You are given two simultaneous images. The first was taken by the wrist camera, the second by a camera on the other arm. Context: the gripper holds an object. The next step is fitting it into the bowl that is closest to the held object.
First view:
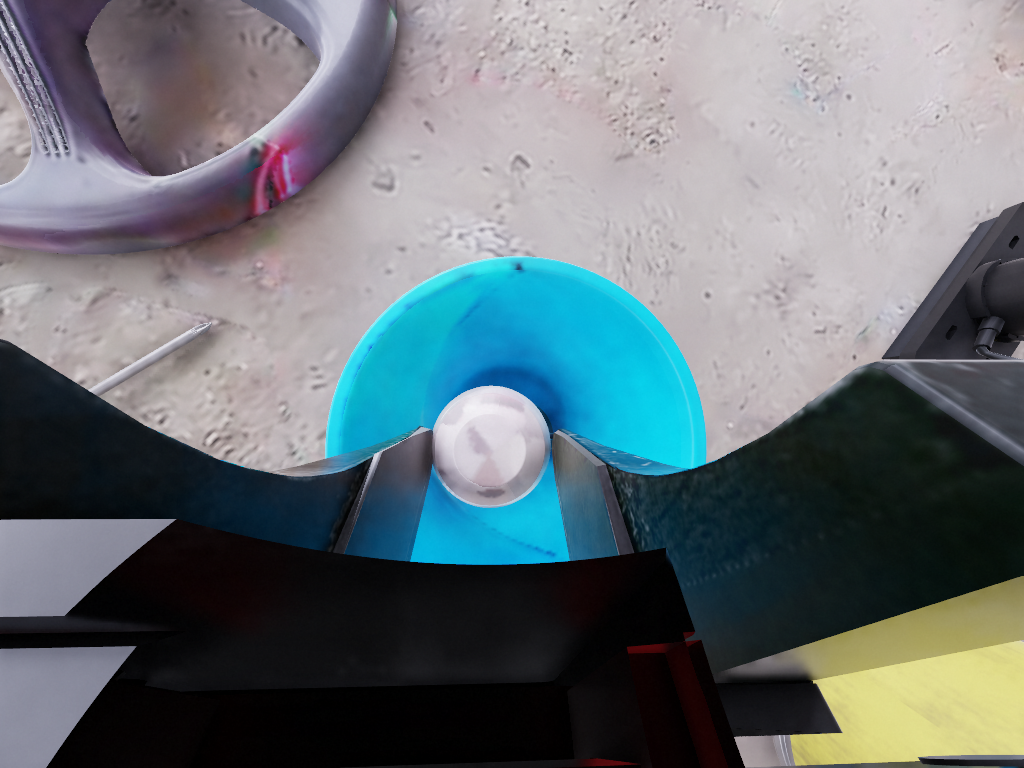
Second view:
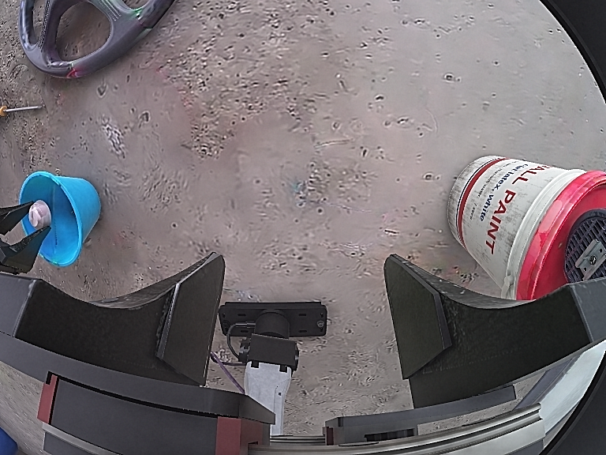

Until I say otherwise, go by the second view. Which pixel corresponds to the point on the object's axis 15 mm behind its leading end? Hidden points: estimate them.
(36, 217)

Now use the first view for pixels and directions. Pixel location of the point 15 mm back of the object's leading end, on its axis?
(490, 448)

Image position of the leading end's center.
(491, 445)

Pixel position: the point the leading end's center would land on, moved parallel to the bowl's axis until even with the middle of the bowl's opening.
(489, 442)

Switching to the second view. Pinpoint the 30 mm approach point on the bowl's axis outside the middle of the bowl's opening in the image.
(41, 224)

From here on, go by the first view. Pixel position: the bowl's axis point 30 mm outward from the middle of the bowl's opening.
(534, 446)

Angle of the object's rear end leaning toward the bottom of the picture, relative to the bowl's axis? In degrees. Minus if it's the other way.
-2

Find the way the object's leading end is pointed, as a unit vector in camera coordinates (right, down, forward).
[-0.04, 0.12, 0.99]

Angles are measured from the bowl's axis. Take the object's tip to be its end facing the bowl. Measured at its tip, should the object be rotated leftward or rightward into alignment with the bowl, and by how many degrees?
Leftward, 4°

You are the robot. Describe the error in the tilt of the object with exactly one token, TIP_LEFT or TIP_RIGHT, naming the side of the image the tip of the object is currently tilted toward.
TIP_RIGHT

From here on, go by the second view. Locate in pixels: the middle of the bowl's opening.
(52, 218)

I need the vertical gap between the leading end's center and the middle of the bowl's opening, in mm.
13 mm

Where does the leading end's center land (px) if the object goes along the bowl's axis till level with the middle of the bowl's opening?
(47, 212)

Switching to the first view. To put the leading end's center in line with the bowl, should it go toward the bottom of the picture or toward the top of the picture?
up

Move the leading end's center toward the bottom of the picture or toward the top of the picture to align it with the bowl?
up

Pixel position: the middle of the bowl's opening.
(523, 439)

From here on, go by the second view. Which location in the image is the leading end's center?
(42, 215)

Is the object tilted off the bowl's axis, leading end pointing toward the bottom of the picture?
yes

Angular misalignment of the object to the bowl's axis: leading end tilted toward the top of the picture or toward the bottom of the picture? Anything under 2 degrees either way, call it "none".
down
